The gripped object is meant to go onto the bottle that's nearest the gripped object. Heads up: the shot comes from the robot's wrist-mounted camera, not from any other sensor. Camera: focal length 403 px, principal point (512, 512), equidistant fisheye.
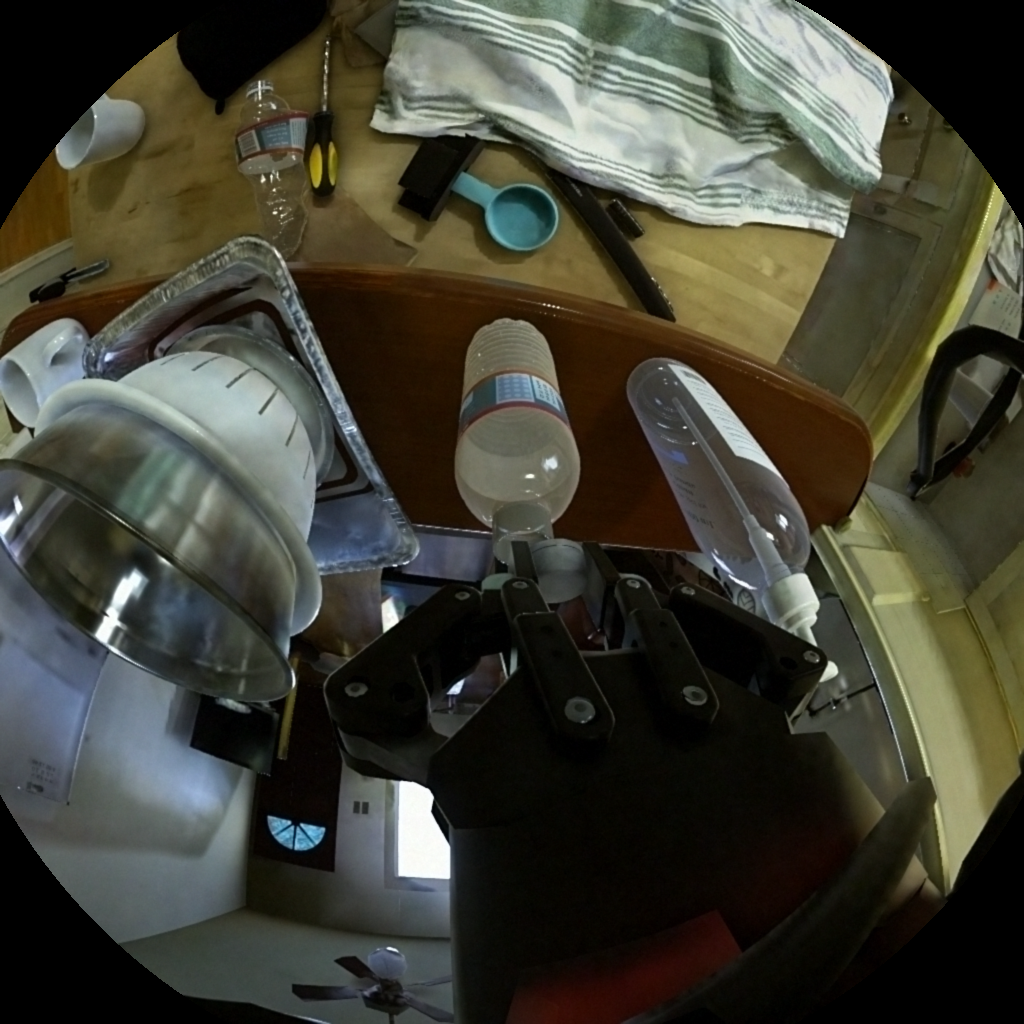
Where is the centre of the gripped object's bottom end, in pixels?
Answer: (552, 558)
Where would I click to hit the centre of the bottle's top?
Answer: (523, 548)
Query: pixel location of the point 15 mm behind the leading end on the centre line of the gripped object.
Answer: (557, 587)
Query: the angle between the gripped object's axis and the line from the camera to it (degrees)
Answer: 53 degrees
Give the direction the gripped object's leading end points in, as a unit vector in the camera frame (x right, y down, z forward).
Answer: [-0.06, -0.71, 0.70]
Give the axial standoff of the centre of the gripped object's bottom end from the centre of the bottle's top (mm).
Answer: 2 mm
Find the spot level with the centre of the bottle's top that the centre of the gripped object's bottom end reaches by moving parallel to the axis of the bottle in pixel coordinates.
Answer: (552, 554)
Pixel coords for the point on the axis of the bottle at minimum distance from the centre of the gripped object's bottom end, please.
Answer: (524, 552)
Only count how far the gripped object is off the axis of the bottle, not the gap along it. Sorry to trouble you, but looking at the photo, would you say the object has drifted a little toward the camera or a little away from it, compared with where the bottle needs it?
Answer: away
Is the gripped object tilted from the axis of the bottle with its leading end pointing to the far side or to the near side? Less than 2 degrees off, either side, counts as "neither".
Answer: neither
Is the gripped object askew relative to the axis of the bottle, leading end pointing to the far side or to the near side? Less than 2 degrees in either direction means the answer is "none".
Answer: none
